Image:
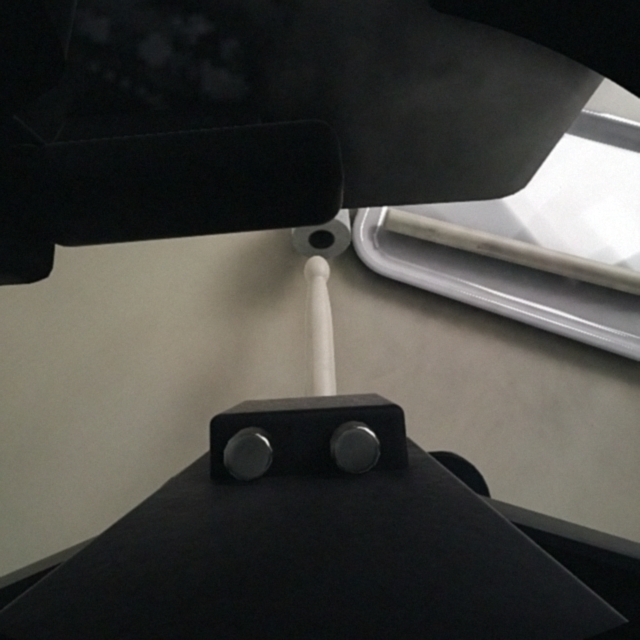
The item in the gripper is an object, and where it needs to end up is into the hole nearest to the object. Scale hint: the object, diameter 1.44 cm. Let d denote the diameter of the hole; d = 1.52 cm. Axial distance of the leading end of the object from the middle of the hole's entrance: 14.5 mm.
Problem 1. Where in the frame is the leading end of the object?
(316, 258)
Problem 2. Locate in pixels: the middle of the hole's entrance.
(321, 239)
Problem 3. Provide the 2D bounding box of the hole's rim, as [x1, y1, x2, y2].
[309, 230, 334, 248]
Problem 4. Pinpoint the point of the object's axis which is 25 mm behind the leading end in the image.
(317, 293)
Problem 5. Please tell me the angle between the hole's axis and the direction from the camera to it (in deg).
45
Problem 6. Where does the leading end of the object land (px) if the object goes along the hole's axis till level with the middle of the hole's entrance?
(315, 240)
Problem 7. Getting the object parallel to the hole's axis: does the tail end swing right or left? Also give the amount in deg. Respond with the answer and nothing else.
0 degrees
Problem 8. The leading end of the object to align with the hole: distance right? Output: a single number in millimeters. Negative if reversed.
3.6
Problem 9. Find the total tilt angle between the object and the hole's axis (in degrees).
0
